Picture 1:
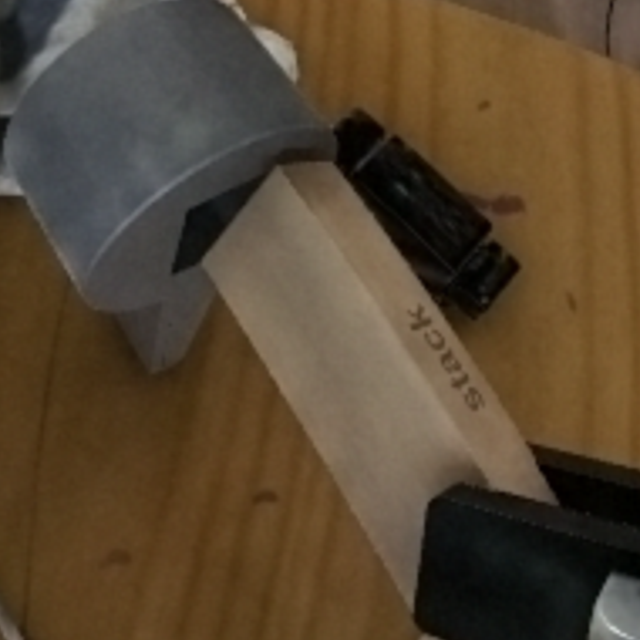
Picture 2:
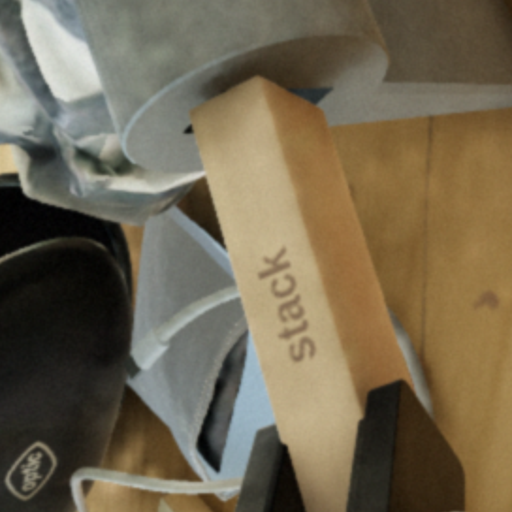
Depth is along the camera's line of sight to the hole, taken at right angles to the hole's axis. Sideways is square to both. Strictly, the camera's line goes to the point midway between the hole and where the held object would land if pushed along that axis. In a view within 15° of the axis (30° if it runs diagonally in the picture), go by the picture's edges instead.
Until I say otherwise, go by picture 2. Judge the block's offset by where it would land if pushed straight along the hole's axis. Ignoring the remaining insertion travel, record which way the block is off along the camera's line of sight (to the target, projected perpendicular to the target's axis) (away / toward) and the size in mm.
Toward, 9 mm

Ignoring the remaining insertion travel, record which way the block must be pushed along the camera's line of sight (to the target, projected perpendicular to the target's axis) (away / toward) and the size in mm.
Away, 9 mm

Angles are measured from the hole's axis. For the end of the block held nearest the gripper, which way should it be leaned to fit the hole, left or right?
right

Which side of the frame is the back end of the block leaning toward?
Left

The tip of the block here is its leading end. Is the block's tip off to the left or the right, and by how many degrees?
The right, 3.6°

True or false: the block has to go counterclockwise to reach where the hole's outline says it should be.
True.

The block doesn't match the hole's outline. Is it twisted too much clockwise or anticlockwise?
clockwise
